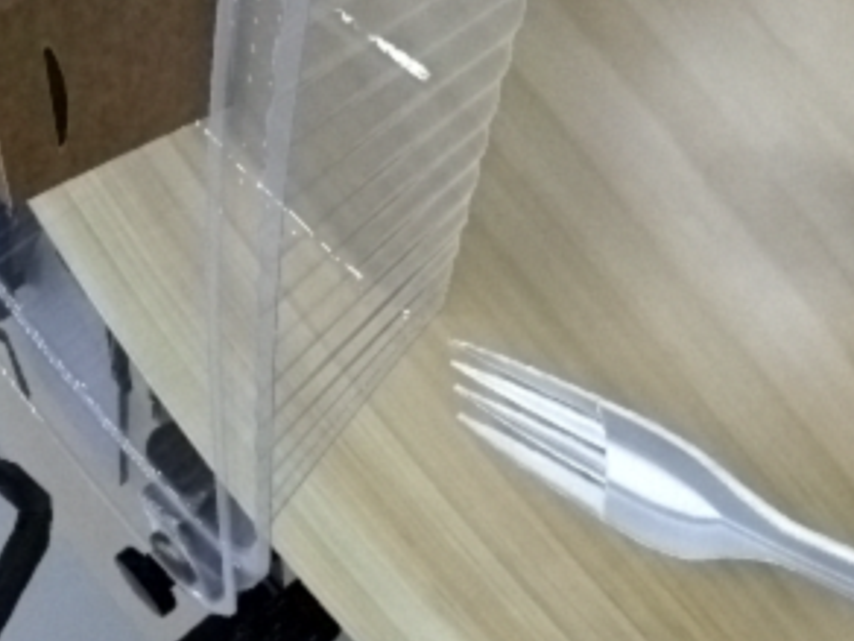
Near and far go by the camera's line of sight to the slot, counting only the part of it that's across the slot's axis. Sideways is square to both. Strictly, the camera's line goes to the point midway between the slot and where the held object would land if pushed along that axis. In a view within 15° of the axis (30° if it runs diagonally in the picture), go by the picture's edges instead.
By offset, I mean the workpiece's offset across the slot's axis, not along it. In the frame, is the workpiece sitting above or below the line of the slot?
Below
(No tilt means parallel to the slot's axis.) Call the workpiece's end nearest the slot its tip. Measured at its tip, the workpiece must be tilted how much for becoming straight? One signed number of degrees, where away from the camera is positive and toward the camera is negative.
-11°
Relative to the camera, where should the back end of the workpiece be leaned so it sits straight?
Away from the camera
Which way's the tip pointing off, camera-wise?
Away from the camera.
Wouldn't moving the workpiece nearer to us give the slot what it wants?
Yes
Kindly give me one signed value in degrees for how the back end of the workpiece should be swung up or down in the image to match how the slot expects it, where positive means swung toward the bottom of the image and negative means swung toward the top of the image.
+3°
